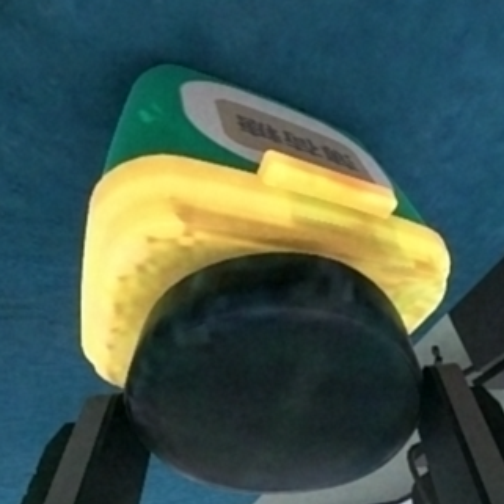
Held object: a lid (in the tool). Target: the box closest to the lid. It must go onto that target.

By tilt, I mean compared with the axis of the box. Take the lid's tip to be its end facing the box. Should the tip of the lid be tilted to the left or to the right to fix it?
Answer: The tip should be tilted to the left.
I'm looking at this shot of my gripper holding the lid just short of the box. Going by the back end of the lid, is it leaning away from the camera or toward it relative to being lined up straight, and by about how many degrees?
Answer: Toward the camera, 16°
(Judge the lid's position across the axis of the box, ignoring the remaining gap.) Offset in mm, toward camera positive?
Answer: 3.3 mm
